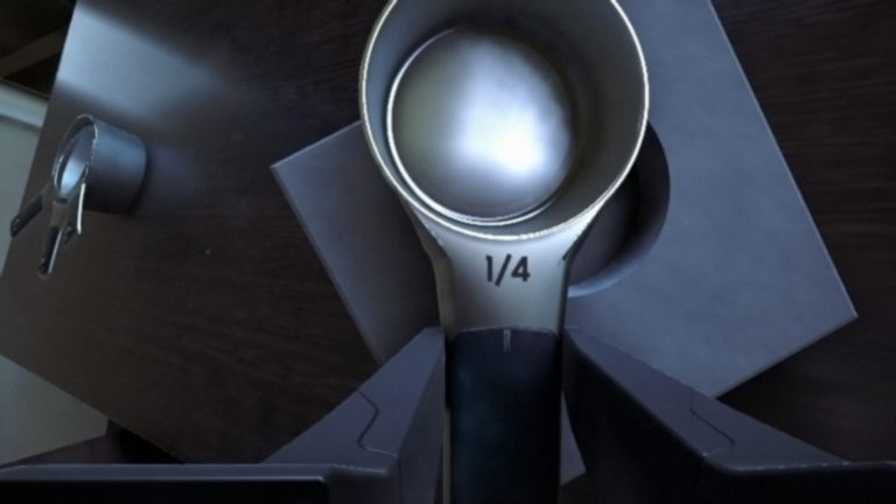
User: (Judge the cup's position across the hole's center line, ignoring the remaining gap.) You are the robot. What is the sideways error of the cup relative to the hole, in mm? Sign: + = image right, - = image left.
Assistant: -21 mm

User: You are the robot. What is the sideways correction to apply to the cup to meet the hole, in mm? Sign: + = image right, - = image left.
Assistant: +21 mm

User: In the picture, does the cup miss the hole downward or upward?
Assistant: It misses upward in the picture.

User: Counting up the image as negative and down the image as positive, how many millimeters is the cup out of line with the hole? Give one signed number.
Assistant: -16 mm
